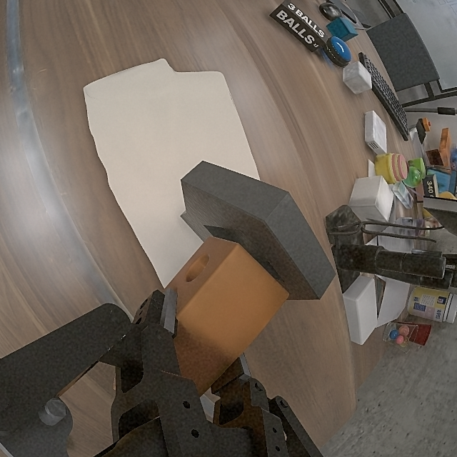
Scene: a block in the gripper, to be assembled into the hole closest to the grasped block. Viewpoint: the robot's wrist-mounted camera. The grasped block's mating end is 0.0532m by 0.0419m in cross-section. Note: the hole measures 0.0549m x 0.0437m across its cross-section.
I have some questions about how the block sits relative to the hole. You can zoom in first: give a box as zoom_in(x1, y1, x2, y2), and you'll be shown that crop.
zoom_in(120, 150, 370, 400)
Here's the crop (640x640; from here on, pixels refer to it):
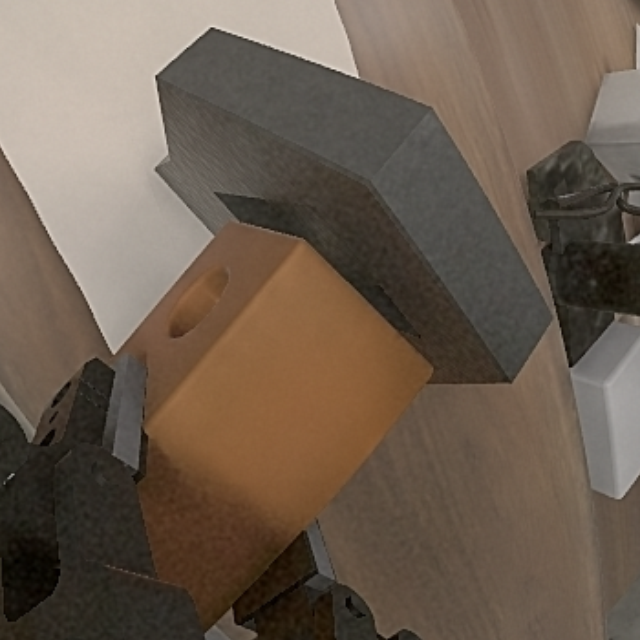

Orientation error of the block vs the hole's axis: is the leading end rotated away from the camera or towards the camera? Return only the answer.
towards

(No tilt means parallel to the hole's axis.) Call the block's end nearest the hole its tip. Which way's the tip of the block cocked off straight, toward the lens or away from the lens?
Toward

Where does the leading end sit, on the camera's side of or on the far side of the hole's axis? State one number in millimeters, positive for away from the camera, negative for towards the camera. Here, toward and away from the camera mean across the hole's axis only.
-11

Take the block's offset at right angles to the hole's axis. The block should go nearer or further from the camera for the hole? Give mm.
Further, 11 mm.

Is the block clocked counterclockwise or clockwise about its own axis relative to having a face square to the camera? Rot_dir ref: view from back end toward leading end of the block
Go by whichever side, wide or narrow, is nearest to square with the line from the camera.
clockwise

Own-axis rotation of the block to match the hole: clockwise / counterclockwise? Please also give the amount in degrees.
7° clockwise

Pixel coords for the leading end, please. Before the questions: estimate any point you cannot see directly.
[322, 286]

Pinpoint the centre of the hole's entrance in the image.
[308, 259]

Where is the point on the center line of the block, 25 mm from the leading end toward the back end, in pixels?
[250, 368]

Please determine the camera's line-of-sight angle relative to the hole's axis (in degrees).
75

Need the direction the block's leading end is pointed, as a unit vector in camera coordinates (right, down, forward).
[0.65, -0.73, 0.20]

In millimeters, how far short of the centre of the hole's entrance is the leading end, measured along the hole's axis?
6 mm

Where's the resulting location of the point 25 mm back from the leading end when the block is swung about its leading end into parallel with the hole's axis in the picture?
[250, 368]

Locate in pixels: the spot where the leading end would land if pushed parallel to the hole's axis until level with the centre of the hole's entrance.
[337, 268]
